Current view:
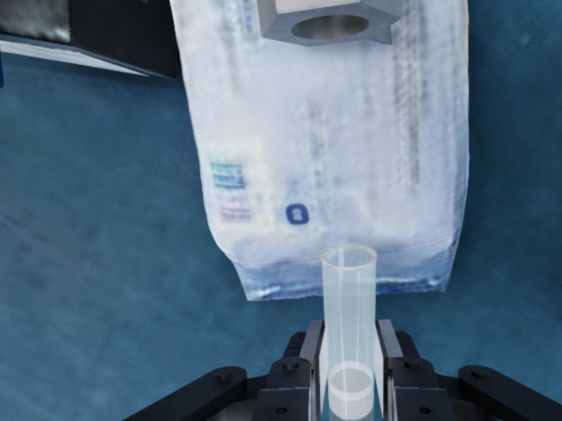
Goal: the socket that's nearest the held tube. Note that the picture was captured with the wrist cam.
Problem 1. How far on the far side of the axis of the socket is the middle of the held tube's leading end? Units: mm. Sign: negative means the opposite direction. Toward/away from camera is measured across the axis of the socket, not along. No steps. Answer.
9.1

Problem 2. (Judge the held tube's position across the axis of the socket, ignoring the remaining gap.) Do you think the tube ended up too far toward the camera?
No

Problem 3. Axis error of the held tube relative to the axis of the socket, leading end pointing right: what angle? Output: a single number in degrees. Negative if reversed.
3

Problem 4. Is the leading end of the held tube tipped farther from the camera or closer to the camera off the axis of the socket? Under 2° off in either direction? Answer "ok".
Closer

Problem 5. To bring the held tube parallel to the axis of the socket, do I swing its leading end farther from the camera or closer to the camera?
Farther
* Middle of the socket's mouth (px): [330, 28]
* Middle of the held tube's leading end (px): [348, 254]
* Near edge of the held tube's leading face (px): [349, 267]
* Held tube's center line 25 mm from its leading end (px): [349, 311]
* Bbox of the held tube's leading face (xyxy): [320, 242, 377, 267]
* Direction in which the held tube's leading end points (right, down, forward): [-0.03, -0.92, -0.40]
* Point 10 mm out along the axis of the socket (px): [333, 65]
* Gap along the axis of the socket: 71.5 mm
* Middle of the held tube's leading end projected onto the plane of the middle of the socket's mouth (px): [331, 36]
